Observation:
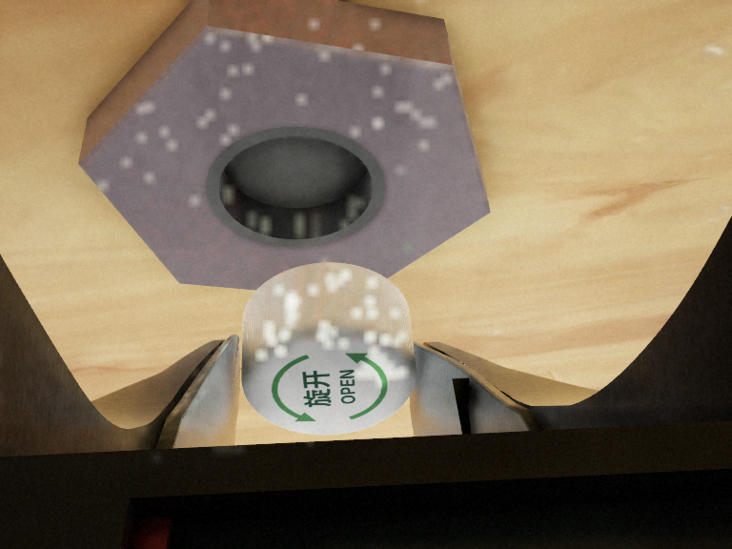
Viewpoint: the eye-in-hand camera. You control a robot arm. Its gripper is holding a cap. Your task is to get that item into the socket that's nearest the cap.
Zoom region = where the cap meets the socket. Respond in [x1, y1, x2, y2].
[0, 50, 450, 500]
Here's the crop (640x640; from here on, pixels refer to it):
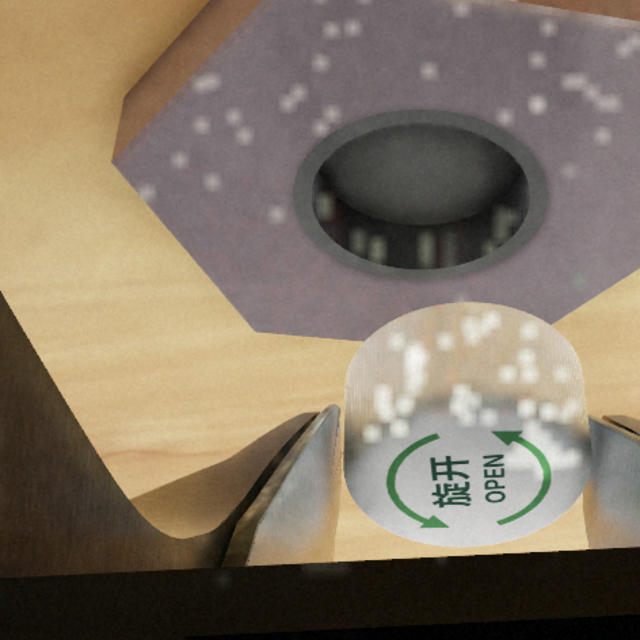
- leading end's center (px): [464, 387]
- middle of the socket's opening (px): [421, 202]
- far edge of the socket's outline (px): [424, 269]
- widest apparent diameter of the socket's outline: 219 px
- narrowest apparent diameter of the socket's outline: 145 px
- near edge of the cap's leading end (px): [463, 301]
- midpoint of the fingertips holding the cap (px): [465, 398]
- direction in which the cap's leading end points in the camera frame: [-0.07, -0.70, 0.71]
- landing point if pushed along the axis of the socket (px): [457, 198]

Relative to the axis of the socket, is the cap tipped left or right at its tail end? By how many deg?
0°

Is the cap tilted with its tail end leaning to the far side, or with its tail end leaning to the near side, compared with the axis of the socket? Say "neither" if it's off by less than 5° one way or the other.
near side

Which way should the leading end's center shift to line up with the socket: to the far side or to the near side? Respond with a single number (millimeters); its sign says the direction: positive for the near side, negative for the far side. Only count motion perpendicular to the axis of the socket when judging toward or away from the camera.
-0.6

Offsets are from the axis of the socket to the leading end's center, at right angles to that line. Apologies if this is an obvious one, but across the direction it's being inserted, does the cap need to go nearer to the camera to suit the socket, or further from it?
further

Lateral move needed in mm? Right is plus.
-5.2 mm

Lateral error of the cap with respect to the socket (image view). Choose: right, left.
Right
